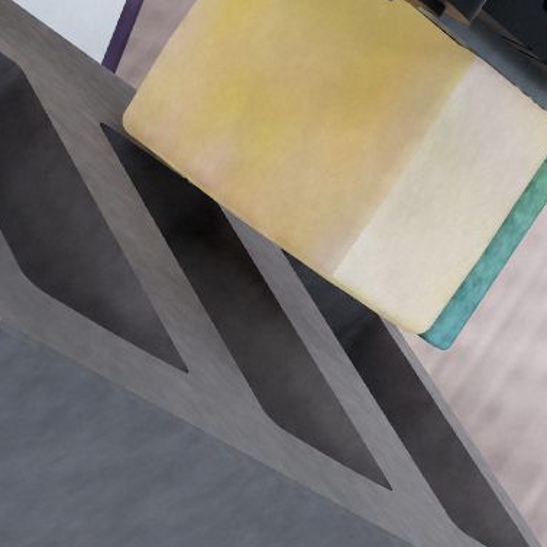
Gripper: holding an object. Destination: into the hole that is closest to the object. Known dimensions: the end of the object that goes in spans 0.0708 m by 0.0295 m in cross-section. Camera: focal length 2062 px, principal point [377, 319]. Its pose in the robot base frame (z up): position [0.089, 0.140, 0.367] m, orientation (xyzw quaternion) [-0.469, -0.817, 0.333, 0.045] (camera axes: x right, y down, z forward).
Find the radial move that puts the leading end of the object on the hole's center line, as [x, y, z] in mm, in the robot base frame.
[1.8, 4.3, -1.3]

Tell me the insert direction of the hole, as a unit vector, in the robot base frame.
[0.81, -0.45, -0.37]

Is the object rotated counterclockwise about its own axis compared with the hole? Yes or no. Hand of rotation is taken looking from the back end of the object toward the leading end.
No

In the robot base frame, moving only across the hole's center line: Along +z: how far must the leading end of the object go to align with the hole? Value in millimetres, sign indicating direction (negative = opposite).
-1.3

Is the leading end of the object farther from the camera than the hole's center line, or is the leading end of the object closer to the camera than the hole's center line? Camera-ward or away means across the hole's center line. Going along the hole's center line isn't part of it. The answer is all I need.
Farther

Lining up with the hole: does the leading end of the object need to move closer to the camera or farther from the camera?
Closer

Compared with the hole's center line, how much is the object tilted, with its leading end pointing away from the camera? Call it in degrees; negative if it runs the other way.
-9

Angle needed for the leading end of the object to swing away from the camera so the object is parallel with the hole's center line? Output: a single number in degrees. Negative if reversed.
9

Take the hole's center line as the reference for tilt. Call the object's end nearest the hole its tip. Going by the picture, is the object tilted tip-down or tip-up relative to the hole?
tip-down

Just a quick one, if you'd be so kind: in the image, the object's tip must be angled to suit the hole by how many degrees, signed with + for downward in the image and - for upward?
-13°

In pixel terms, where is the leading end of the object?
[269, 235]

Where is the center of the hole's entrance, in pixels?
[240, 299]

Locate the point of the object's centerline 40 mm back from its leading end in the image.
[406, 28]

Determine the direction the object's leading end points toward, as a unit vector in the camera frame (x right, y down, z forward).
[-0.55, 0.83, 0.05]

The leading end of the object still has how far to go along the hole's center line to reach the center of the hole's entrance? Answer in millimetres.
10.4 mm

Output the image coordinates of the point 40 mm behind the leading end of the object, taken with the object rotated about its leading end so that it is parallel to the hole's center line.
[449, 66]

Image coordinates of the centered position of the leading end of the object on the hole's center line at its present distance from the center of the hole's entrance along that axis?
[286, 256]

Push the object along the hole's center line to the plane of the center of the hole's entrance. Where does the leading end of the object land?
[224, 277]

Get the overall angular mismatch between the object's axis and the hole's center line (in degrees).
16°
